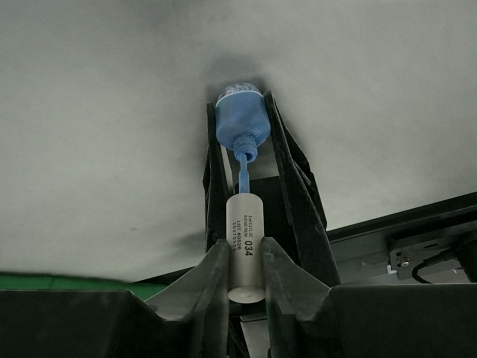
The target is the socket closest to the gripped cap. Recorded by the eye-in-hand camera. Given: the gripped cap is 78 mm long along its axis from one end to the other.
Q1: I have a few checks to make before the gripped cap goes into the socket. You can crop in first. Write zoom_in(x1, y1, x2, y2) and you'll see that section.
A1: zoom_in(190, 120, 290, 220)
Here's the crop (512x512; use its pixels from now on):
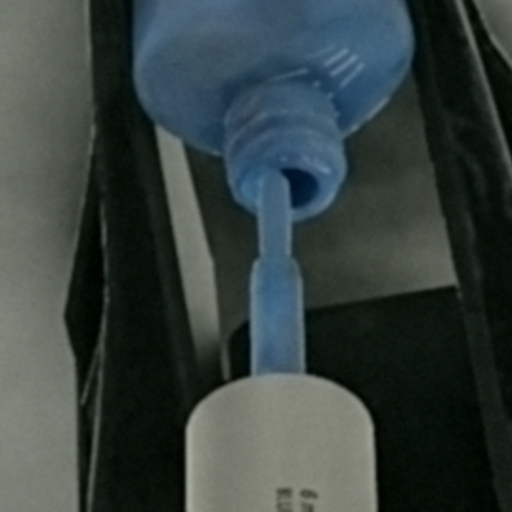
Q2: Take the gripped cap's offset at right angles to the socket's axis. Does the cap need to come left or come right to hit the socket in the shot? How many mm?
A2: Right, 1.4 mm
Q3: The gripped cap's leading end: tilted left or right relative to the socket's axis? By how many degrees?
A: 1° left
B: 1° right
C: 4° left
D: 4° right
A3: D
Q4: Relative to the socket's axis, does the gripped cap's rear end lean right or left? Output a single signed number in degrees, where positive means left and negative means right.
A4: +4
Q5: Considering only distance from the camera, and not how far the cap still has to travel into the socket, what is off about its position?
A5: It is too close to the camera
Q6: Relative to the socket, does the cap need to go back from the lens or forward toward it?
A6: Back from the lens, 4.4 mm.
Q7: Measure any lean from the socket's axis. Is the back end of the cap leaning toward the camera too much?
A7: Yes
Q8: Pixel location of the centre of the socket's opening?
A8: (288, 189)
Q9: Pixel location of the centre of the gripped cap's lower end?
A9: (273, 173)
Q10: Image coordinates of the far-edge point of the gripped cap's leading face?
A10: (274, 183)
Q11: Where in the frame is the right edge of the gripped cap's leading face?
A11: (286, 172)
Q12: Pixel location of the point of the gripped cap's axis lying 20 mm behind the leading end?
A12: (276, 316)
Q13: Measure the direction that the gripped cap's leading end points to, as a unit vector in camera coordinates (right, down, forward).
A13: [-0.01, -0.73, 0.68]
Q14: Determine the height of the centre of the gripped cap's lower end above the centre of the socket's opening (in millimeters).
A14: 1.5 mm
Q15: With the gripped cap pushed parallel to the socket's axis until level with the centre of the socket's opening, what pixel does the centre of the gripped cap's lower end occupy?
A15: (272, 163)
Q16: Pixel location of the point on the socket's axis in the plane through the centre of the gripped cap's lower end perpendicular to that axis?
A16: (290, 200)
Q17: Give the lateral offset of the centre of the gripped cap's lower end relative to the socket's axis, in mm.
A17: 4.6 mm
